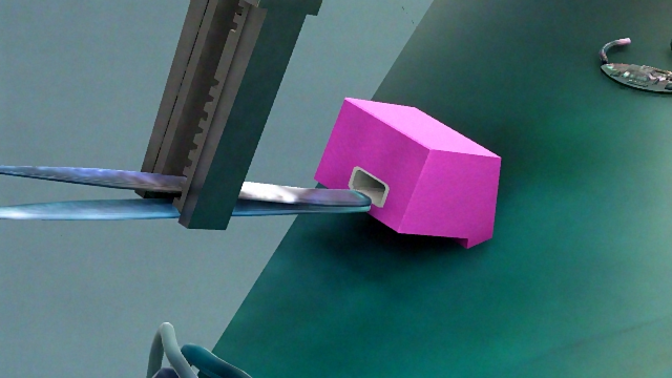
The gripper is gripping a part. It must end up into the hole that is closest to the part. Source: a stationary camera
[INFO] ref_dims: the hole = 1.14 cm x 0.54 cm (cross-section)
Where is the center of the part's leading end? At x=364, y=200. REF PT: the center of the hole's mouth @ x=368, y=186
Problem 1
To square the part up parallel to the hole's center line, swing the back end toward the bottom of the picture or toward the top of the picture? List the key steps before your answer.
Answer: Leading end at x=364, y=200
50 mm back along its center line: x=221, y=197
If it were straight, that would be at x=228, y=187
The difference has a component of 10.9 px toward the bottom of the picture
At about 4.18 px/mm, that's 10.9 / 4.18 = 2.6 mm
Its back end leans asin(2.6 / 50) = 3° that way, so its leading end points toward the top of the picture
=> up
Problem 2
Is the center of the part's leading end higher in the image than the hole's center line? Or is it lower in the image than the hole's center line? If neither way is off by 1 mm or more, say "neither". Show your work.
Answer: Leading end at x=364, y=200, hole at x=368, y=186
Gap along the axis ≈ 3.9 mm
Pushed straight in, it lands at x=374, y=201
Its miss has a component of 14.0 px toward the bottom of the picture
Scale that way ≈ 3.89 px/mm
Offset = 14.0 / 3.89 = 3.6 mm
=> lower
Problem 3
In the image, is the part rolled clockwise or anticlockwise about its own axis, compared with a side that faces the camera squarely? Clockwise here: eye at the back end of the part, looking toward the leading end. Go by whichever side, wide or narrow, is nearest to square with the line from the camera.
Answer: clockwise
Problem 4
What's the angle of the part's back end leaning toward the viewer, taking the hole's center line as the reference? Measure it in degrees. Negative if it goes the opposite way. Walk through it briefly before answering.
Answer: Leading end at x=364, y=200
50 mm back along its center line: x=221, y=197
If it were straight, that would be at x=228, y=187
The difference has a component of 6.1 px away from the viewer
At about 2.99 px/mm, that's 6.1 / 2.99 = 2.0 mm
Its back end leans asin(2.0 / 50) = 2° that way, so its leading end points toward the viewer
=> -2
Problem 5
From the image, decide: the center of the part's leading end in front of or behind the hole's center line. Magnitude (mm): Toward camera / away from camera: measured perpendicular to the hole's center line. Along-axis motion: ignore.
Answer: in front, 2.4 mm
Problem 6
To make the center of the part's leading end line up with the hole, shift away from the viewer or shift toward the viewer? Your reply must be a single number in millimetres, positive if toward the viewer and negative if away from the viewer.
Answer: -2.4
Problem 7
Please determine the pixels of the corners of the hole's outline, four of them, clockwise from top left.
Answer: x=357, y=168, x=387, y=186, x=379, y=205, x=350, y=187
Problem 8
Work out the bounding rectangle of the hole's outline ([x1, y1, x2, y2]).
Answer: [350, 168, 387, 205]
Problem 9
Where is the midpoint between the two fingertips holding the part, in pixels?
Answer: x=181, y=207
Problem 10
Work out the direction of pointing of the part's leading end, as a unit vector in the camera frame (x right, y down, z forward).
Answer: [0.69, 0.02, 0.72]
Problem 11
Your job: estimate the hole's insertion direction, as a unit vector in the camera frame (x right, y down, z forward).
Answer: [0.66, 0.07, 0.75]
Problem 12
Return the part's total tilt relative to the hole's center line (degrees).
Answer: 4°
